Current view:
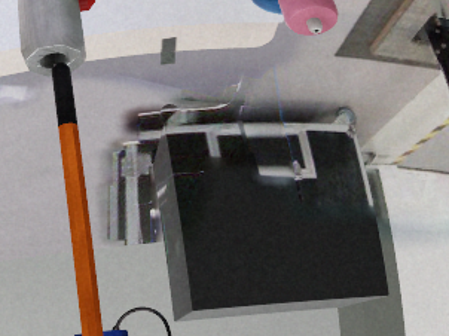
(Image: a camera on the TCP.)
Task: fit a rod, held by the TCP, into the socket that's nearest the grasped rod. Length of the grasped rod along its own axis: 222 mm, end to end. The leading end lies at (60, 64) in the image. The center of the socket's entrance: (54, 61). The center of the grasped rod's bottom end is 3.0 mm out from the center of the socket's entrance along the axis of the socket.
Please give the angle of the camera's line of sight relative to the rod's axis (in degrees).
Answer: 58°

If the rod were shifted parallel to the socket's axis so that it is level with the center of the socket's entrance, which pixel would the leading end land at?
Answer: (59, 58)

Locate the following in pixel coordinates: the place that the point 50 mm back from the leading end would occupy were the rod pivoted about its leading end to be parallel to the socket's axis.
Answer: (72, 182)

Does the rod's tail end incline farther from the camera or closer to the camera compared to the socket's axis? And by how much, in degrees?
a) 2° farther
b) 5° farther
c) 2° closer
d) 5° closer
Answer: a

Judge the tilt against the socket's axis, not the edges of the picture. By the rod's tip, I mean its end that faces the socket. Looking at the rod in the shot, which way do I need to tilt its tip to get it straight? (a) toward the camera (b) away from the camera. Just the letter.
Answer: b

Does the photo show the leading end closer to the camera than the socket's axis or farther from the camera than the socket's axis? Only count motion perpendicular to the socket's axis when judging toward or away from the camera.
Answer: Closer

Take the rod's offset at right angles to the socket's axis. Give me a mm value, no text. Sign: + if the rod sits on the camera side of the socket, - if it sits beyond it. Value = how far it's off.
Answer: 2

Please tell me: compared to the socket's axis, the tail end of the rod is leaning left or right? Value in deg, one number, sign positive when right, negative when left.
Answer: 1

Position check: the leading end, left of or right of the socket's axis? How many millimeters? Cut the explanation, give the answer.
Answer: Right, 2 mm
